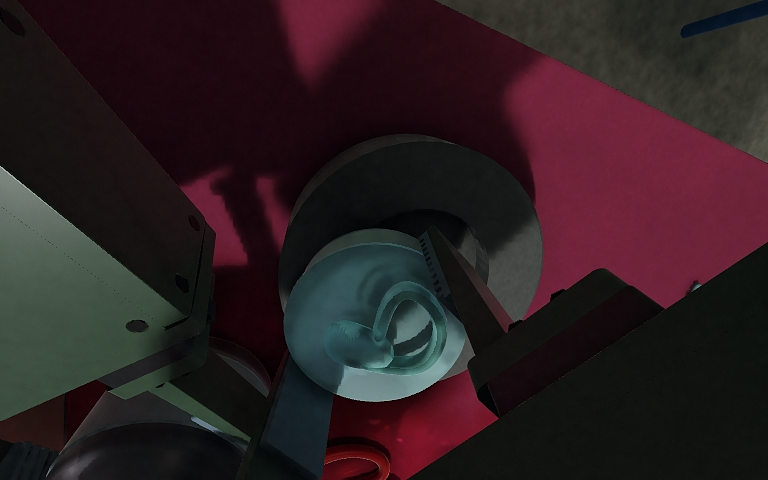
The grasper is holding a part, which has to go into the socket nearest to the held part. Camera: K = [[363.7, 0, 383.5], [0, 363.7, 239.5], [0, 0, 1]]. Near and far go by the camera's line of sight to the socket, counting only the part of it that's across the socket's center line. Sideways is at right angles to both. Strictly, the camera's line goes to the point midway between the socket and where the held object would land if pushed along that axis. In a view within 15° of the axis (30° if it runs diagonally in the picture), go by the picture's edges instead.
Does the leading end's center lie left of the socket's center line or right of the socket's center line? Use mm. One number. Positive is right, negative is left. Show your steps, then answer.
Leading end at (376,299), socket at (417,280)
Gap along the axis ≈ 6.9 mm
Pushed straight in, it lands at (373,291)
Its miss has a component of 44.9 px left
Scale that way ≈ 2.27 px/mm
Offset = 44.9 / 2.27 = 19.8 mm
So: -19.8
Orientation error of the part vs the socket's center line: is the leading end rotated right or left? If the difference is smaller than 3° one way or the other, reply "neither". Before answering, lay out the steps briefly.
Leading end at (376,299)
30 mm back along its center line: (376,343)
If it were straight, that would be at (388,343)
The difference has a component of 11.0 px left
At about 2.91 px/mm, that's 11.0 / 2.91 = 3.8 mm
Its rear end leans asin(3.8 / 30) = 7° that way, so its leading end points right
So: right
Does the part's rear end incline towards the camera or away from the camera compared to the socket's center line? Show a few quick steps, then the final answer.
Leading end at (376,299)
30 mm back along its center line: (376,343)
If it were straight, that would be at (388,343)
The difference has a component of 4.2 px towards the camera
At about 2.38 px/mm, that's 4.2 / 2.38 = 1.8 mm
Its rear end leans asin(1.8 / 30) = 3° that way, so its leading end points away from the camera
So: towards
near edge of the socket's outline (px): (393,214)
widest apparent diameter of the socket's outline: 150 px
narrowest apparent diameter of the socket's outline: 130 px
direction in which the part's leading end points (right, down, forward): [-0.02, -0.35, 0.94]
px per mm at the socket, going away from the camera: 2.0
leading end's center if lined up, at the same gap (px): (422,288)
